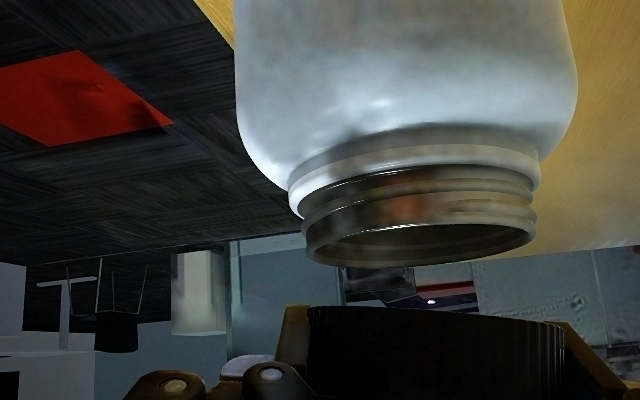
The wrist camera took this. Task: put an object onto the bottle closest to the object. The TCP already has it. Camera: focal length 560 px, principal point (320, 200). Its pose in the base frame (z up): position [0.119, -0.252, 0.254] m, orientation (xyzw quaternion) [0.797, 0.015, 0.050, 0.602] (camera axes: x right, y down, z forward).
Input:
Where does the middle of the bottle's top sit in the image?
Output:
(418, 250)
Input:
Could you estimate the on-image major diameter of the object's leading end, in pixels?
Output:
257 px
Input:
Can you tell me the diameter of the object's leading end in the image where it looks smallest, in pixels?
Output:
14 px
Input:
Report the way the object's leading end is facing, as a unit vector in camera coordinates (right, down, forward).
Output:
[0.09, -0.97, 0.24]
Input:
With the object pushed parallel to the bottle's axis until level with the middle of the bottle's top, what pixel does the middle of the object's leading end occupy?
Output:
(423, 259)
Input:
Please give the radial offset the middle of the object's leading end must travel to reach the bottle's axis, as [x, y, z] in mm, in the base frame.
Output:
[-5.3, 14.8, 0.0]
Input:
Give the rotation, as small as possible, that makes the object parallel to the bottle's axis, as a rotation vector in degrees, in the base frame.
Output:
[-2, 8, 0]
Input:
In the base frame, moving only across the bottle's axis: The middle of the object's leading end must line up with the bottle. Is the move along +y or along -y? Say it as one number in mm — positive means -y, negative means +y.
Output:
-14.8
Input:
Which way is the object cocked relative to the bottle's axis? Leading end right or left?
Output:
Right
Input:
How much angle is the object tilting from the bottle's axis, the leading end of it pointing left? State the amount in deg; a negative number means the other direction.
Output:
-9
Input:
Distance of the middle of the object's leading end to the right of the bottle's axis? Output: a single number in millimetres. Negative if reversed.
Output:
1.1
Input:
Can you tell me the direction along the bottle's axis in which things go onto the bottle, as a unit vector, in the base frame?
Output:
[0.00, 0.00, -1.00]
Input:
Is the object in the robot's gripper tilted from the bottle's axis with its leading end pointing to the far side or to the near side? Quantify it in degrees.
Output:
0°
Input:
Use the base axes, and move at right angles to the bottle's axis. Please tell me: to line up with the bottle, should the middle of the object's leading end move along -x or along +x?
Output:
-x
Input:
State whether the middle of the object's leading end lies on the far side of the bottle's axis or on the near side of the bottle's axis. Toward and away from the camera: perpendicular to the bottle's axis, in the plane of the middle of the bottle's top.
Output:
Far side
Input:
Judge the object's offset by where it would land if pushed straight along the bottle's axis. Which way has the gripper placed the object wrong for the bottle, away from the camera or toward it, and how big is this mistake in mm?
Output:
Away from the camera, 15.7 mm.
